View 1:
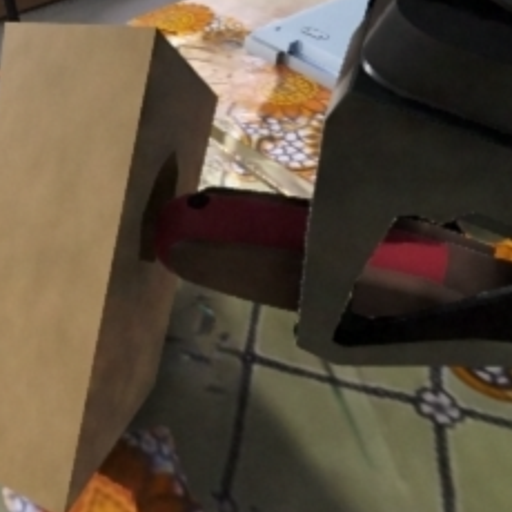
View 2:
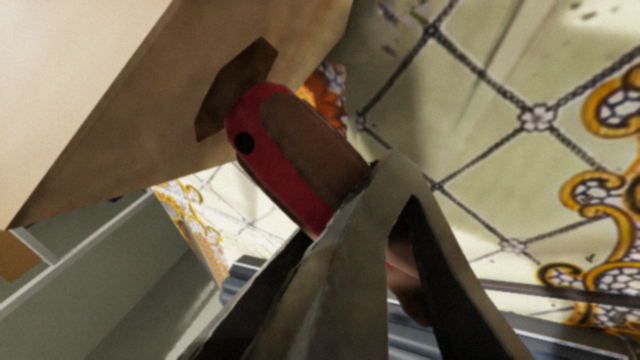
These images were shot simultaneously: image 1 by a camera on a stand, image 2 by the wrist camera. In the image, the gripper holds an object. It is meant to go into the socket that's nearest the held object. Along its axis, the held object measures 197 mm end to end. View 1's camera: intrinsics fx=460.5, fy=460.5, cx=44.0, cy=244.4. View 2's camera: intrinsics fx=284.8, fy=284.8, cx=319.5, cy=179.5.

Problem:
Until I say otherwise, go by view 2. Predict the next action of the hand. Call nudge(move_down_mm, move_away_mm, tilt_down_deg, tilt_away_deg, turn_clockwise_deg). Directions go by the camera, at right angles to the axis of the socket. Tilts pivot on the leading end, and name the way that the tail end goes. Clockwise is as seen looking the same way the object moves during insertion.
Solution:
nudge(-0.3, -5.1, -6, 2, 0)
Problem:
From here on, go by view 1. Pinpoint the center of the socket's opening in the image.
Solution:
(159, 211)
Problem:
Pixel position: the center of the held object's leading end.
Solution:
(162, 229)
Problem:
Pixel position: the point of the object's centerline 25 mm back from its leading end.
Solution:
(252, 247)
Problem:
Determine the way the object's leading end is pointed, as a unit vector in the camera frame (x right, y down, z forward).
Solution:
[-0.82, -0.21, 0.53]
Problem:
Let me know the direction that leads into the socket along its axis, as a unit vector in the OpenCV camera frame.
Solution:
[-0.87, -0.23, 0.44]
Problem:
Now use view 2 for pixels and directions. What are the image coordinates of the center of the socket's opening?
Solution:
(236, 92)
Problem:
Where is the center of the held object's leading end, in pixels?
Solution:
(245, 101)
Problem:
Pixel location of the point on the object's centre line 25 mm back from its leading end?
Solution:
(304, 162)
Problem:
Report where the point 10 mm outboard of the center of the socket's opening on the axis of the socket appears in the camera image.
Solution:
(264, 116)
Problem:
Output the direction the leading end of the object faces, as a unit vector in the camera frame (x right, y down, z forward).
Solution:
[-0.69, -0.72, -0.08]
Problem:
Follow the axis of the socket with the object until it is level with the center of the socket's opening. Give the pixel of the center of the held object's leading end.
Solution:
(240, 96)
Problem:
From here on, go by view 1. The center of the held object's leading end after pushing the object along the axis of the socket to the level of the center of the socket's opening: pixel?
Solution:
(155, 228)
